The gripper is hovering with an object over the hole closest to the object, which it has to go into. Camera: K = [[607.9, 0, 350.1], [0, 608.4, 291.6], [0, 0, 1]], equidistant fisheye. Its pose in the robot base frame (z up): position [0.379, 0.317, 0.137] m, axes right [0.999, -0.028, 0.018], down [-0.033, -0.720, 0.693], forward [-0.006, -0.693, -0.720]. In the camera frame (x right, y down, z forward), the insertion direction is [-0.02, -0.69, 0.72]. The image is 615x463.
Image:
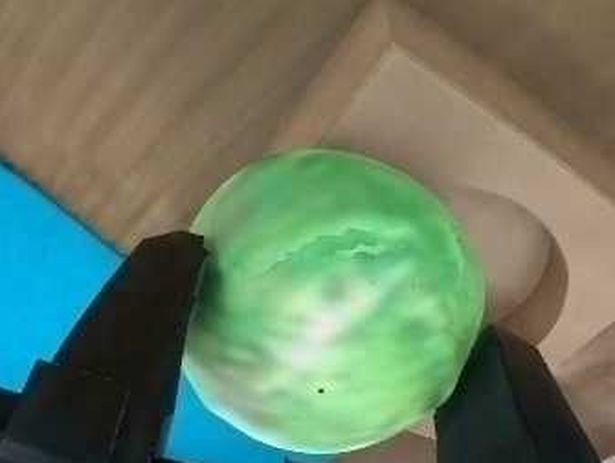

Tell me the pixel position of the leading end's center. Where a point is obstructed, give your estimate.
(324,298)
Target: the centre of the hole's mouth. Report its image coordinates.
(437,304)
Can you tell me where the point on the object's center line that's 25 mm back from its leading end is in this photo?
(324,384)
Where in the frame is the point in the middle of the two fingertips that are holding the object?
(329,331)
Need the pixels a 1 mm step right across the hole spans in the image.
4.3
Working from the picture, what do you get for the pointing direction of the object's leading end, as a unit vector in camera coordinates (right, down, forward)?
[-0.04, -0.57, 0.82]
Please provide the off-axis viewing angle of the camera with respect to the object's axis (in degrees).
35 degrees
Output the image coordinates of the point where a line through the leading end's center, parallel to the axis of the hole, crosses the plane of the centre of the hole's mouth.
(325,260)
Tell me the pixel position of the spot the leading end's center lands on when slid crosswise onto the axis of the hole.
(443,341)
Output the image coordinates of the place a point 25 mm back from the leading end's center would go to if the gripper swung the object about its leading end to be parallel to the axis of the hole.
(322,399)
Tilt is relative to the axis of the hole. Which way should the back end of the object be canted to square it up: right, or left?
It should be canted left.
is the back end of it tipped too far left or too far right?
right
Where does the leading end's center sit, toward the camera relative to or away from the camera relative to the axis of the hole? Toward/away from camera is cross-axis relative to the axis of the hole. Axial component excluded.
toward
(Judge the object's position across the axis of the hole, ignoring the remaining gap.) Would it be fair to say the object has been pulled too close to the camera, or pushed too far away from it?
pulled
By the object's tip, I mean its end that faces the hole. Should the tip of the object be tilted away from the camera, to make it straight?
No
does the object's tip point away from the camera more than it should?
yes
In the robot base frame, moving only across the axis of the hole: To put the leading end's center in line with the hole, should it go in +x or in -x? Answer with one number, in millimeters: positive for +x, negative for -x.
25.2
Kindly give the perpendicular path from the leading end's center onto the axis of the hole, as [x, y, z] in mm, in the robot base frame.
[25.2, -14.4, 0.0]
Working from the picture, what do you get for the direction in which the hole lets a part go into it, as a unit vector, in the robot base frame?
[0.00, 0.00, -1.00]
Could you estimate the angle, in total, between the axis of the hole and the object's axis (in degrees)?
9 degrees
